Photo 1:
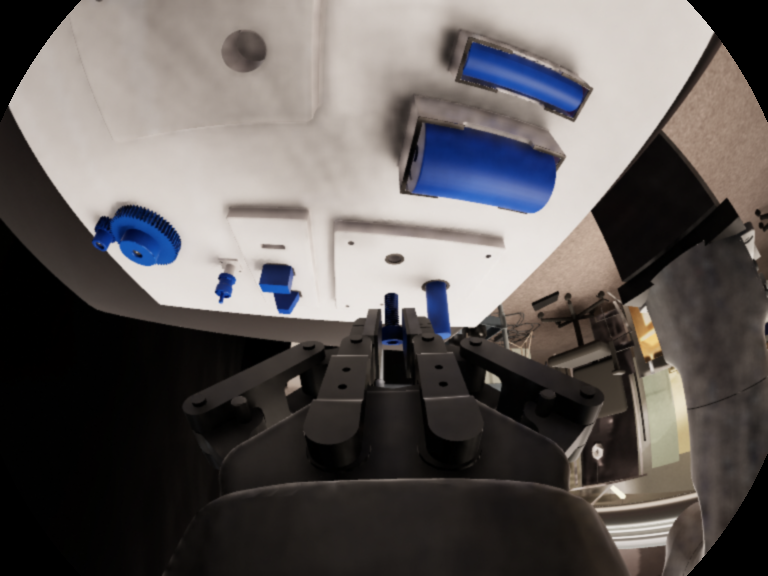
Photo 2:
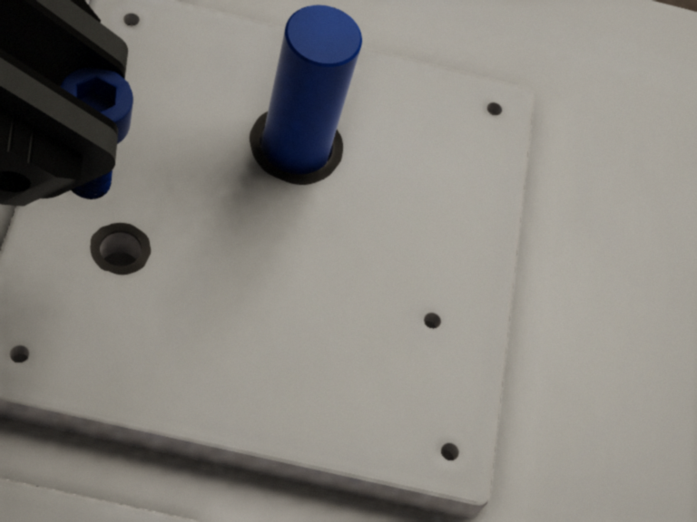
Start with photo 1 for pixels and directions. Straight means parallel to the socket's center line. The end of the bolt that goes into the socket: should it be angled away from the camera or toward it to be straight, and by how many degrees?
Away from the camera, 3°

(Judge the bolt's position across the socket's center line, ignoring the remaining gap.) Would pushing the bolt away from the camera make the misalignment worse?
No

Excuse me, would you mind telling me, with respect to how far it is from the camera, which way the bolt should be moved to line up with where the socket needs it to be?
Farther from the camera

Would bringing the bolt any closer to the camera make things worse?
Yes

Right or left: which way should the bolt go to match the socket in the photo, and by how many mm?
Right, 2.4 mm
